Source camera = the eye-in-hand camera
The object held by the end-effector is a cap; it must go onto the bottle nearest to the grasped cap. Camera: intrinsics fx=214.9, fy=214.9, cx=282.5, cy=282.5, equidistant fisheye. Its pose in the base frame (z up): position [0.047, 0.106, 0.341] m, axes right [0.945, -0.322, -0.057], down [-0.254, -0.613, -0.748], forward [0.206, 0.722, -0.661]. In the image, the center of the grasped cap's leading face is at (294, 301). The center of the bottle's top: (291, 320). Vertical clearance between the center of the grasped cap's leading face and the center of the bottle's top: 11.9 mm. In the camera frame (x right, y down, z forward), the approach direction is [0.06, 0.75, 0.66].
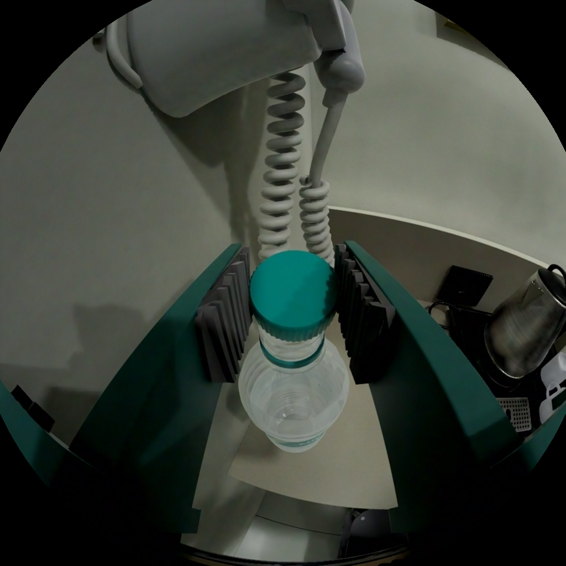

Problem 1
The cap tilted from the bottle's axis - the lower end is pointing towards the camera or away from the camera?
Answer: Away

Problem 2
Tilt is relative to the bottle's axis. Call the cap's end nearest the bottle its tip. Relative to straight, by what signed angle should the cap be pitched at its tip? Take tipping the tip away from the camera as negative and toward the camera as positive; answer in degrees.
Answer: +17°

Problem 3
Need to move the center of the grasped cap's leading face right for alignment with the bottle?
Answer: No

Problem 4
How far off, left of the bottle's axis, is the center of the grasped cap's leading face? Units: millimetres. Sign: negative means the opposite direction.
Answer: -1.6

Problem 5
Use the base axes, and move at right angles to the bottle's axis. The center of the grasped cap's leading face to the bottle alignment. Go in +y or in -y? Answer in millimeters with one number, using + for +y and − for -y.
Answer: 0.9

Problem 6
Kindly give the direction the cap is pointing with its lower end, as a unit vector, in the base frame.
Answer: [0.09, 0.28, -0.95]

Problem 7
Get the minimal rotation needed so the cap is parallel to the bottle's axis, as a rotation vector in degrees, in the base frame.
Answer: [-16, 5, 0]
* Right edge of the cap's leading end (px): (336, 299)
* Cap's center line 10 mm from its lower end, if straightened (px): (293, 280)

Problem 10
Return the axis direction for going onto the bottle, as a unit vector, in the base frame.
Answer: [0.00, 0.00, -1.00]
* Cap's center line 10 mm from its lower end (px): (294, 287)
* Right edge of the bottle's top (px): (324, 318)
